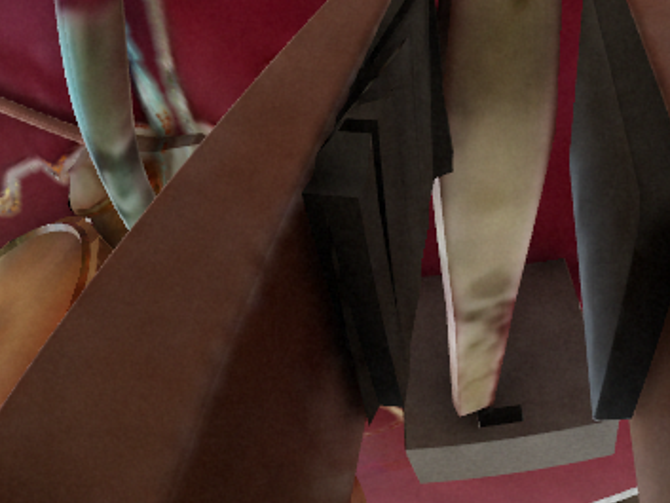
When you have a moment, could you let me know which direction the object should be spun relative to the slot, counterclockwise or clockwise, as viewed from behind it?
Clockwise

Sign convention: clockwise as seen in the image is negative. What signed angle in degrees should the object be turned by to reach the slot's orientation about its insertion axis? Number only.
-17.2

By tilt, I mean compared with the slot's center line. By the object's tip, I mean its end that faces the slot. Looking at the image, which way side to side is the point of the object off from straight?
Left

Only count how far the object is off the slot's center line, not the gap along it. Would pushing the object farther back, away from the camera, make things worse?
Yes

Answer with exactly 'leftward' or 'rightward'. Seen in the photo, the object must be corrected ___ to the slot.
rightward

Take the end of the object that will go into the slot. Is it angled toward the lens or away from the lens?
Away from the lens

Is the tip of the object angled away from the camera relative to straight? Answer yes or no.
yes

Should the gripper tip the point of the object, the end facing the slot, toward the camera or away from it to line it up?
Toward the camera

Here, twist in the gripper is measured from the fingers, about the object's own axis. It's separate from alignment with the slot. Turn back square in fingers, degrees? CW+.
+27.1°

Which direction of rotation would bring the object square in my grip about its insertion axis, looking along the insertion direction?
Clockwise

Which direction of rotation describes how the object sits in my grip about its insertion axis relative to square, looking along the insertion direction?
Counterclockwise
